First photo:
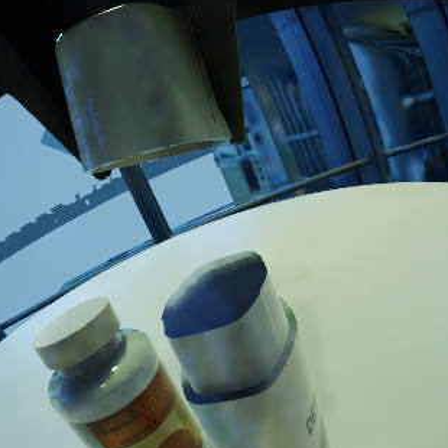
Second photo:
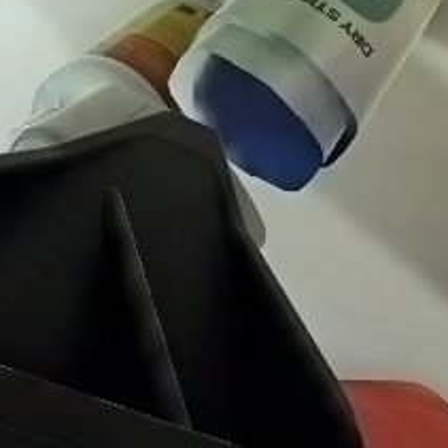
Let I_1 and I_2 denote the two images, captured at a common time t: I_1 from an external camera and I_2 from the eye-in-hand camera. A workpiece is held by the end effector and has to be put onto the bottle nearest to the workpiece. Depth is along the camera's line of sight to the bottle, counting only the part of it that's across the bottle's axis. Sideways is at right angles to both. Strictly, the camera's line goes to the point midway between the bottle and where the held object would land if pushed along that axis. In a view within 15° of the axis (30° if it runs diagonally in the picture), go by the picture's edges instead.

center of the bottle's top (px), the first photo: (215, 286)
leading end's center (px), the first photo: (167, 153)
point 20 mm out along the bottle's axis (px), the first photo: (181, 206)
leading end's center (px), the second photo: (163, 182)
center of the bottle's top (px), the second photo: (242, 119)
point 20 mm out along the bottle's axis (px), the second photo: (201, 164)
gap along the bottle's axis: 32.0 mm
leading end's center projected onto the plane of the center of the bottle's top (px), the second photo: (233, 108)
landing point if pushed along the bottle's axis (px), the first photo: (220, 279)
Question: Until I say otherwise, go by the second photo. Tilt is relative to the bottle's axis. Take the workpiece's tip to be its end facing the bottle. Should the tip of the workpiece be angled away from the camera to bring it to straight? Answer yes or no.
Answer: no
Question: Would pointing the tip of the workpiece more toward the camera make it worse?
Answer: No
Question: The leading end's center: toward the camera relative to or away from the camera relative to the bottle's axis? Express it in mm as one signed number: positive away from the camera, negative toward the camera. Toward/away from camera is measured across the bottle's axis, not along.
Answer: -0.6
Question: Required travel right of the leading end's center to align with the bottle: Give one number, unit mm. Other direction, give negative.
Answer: 3.2
